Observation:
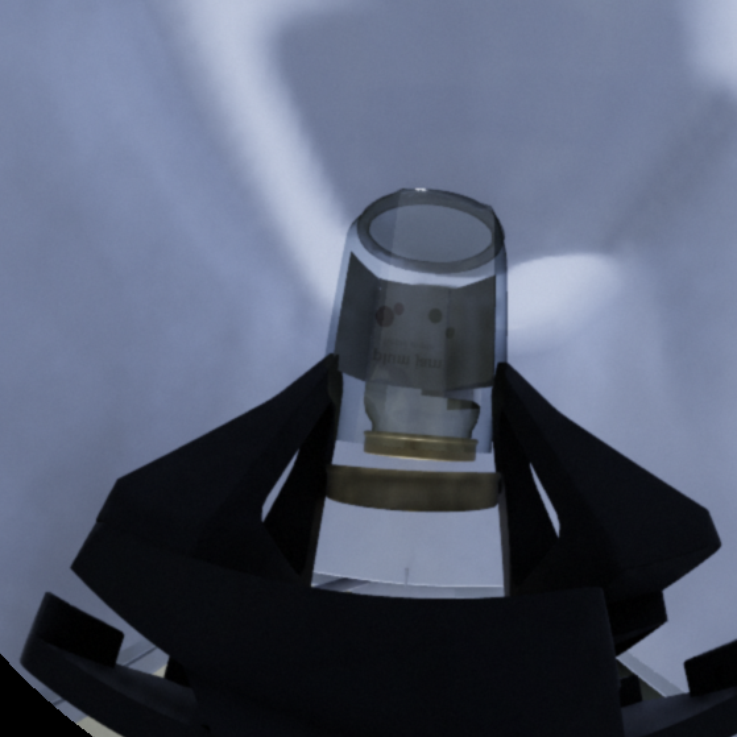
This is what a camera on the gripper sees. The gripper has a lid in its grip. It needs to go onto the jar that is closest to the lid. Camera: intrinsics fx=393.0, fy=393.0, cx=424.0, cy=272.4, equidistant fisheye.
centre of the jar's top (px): (412, 448)
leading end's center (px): (413, 471)
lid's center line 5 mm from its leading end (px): (412, 488)
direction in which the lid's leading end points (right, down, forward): [0.04, -0.87, 0.49]
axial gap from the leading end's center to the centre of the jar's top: 6 mm
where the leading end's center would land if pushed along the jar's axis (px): (415, 448)
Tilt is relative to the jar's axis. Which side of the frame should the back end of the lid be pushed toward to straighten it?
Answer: Left
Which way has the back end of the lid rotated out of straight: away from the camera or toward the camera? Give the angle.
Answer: Toward the camera, 3.8°
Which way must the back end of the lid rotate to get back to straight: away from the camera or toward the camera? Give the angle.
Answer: Away from the camera, 3.8°
